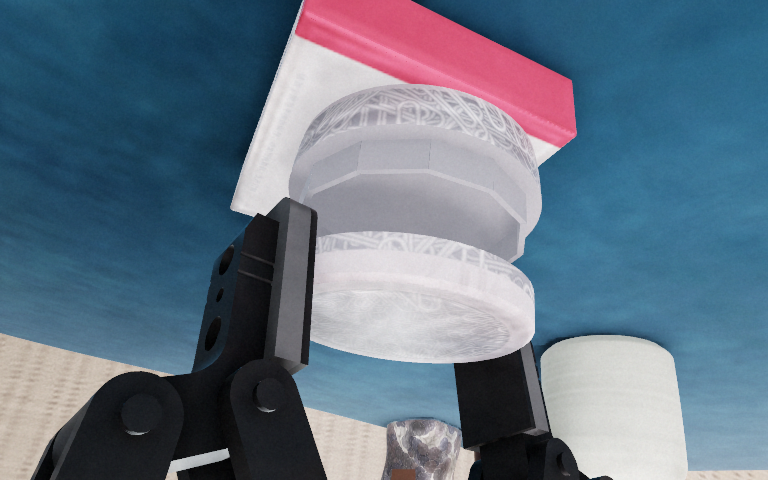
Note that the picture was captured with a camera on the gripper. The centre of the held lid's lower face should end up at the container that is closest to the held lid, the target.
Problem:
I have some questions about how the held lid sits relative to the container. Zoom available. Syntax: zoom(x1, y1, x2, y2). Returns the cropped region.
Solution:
zoom(170, 10, 620, 460)
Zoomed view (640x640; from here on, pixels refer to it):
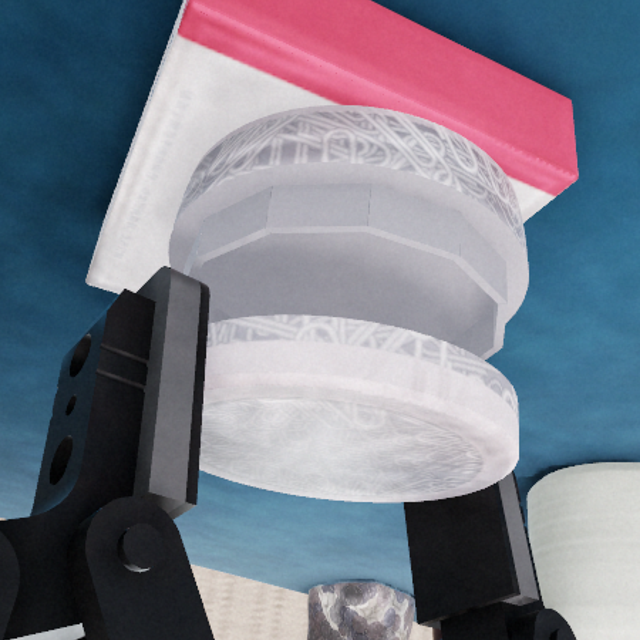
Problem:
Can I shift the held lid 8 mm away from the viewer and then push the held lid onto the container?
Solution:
Not yet. That move goes the wrong way. Tilt the held lid's rear end 3 deg toward the viewer, pivoting on its leading end. Shift the held lid 8 mm toward the viewer. Then push it straight on.
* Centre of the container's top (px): (340, 325)
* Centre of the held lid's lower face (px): (330, 400)
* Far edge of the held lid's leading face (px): (325, 453)
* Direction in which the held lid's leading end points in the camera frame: [0.12, -0.89, 0.45]
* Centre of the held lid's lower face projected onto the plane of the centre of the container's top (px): (336, 346)
